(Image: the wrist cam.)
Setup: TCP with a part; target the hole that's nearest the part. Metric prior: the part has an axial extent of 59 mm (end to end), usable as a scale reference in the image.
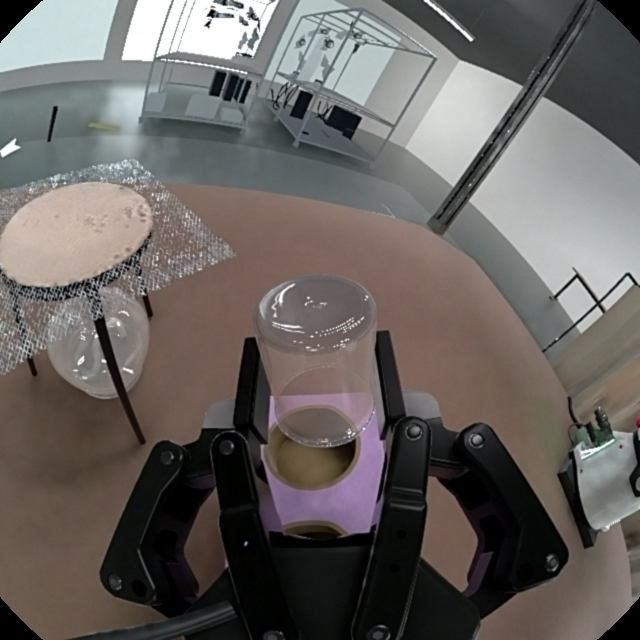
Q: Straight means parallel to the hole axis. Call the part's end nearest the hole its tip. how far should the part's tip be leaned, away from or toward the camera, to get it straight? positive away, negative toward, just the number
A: +1.7°

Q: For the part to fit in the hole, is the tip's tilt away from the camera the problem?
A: No

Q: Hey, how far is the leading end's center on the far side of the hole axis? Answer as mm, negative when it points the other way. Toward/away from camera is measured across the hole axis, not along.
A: 3.6

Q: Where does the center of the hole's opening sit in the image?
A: (312, 443)

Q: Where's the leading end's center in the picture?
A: (324, 401)

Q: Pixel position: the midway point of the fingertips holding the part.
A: (318, 343)

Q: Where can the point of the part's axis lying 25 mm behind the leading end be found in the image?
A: (320, 366)

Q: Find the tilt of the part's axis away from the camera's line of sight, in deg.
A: 36.7

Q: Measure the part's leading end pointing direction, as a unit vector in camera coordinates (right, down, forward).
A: [0.08, 0.79, 0.60]

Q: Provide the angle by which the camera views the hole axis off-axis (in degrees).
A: 27.3

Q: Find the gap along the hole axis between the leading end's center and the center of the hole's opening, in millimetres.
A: 34.1

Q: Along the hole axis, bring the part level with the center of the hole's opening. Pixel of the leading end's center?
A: (329, 434)

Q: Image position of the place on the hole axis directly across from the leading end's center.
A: (303, 412)

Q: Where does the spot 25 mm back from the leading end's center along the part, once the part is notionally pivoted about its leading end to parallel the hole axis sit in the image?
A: (319, 368)
